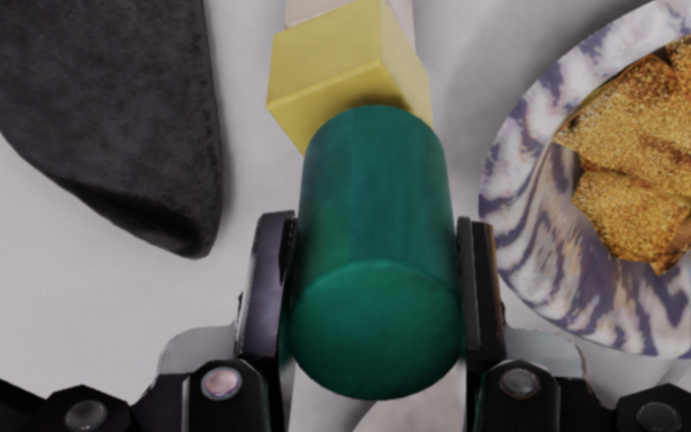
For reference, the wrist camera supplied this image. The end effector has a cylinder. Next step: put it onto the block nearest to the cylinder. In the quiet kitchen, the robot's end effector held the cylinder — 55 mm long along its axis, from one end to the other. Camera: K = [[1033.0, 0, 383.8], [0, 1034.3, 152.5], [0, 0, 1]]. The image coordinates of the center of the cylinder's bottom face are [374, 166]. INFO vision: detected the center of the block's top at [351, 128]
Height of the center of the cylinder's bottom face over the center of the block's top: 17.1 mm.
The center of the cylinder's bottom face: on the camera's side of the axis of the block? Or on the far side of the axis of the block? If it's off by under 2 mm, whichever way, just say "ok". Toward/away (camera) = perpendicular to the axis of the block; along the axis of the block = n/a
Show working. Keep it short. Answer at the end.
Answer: Leading end at [374, 166], block at [351, 128]
Gap along the axis ≈ 17.1 mm
Pushed straight on, it lands at [375, 114]
Its miss has a component of 15.1 px towards the camera
Scale that way ≈ 3.29 px/mm
Offset = 15.1 / 3.29 = 4.6 mm
Answer: camera's side
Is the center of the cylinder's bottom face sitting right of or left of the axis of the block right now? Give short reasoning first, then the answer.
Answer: Leading end at [374, 166], block at [351, 128]
Gap along the axis ≈ 17.1 mm
Pushed straight on, it lands at [375, 114]
Its miss has a component of 23.7 px right
Scale that way ≈ 4.37 px/mm
Offset = 23.7 / 4.37 = 5.4 mm
Answer: right
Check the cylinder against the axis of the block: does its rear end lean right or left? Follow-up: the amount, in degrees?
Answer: 0°
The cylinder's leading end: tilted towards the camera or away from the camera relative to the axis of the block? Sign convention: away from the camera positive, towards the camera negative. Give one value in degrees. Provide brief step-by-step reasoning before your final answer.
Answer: Leading end at [374, 166]
50 mm back along its center line: [372, 310]
If it were straight, that would be at [369, 359]
The difference has a component of 42.0 px towards the camera
At about 3.46 px/mm, that's 42.0 / 3.46 = 12.1 mm
Its rear end leans asin(12.1 / 50) = 14° that way, so its leading end points away from the camera
Answer: 14
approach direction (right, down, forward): [0.01, -0.68, 0.73]
